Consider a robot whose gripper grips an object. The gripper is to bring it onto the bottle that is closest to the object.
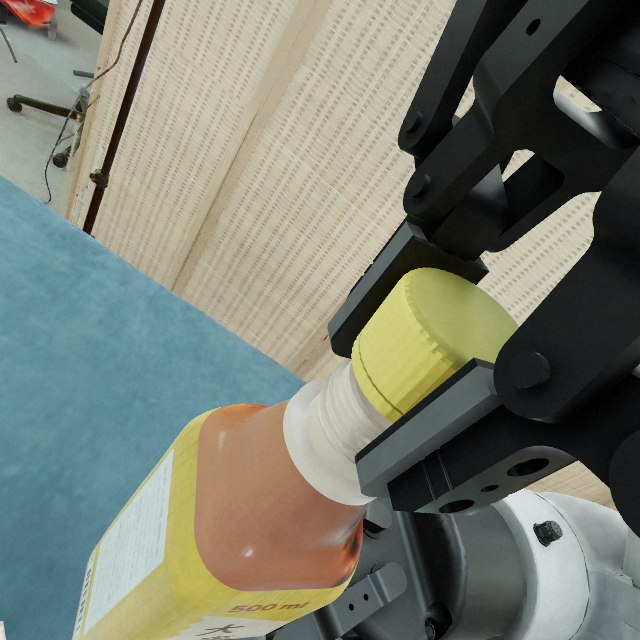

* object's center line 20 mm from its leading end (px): (466, 321)
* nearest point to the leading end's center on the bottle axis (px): (411, 380)
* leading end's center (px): (410, 380)
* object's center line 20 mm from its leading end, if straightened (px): (477, 324)

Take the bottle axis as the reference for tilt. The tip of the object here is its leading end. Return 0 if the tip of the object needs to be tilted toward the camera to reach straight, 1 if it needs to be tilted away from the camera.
0

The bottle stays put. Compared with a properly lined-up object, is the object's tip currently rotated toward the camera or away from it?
The tip is rotated 7° away from the camera.
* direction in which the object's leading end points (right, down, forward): [-0.41, 0.66, 0.62]
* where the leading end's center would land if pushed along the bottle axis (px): (392, 395)

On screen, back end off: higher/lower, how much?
Higher, 5°

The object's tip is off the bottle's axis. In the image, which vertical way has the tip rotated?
Down
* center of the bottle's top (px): (392, 395)
